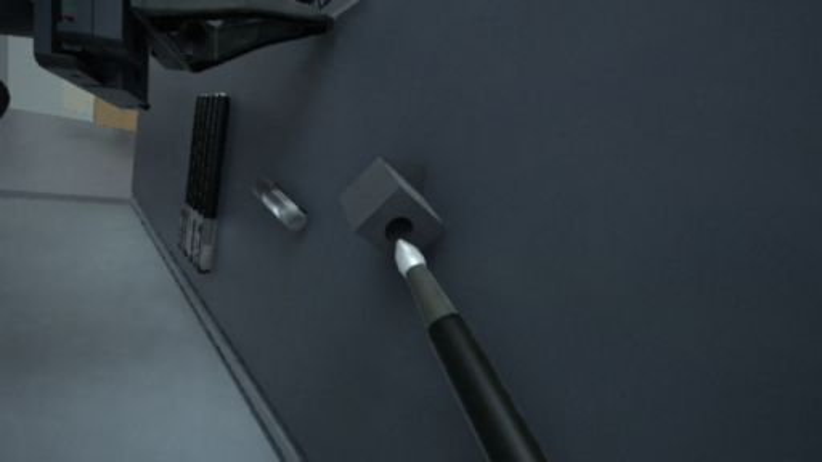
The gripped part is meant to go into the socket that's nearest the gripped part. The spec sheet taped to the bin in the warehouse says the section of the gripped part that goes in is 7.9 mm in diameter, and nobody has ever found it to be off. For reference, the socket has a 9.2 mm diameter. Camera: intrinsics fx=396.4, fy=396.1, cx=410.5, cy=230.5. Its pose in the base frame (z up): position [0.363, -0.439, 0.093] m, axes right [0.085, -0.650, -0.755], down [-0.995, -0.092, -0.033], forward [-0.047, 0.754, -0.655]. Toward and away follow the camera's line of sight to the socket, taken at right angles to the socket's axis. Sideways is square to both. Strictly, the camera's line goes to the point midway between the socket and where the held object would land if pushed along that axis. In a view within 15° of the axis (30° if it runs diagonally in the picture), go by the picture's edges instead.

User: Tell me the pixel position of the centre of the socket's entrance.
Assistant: (398, 230)

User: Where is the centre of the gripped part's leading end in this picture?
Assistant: (399, 241)

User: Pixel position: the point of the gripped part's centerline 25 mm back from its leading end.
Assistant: (433, 304)

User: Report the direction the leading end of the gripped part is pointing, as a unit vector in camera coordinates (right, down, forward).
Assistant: [-0.38, -0.64, 0.67]

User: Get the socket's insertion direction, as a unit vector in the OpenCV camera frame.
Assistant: [-0.33, -0.52, 0.79]

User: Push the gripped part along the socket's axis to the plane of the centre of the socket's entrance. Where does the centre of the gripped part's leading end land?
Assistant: (397, 238)

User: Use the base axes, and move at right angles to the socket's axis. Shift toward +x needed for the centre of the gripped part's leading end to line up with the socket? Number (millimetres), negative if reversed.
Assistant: +2.6

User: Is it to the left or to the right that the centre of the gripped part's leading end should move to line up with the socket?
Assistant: right

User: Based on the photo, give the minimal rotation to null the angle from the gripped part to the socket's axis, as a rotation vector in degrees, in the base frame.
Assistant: [-5, 5, 8]

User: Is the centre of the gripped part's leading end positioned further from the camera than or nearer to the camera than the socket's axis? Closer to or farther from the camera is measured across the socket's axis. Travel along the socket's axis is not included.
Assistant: further

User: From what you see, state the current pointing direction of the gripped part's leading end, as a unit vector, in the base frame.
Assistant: [0.58, 0.81, -0.13]

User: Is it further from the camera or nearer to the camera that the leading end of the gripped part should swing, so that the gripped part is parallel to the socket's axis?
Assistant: further
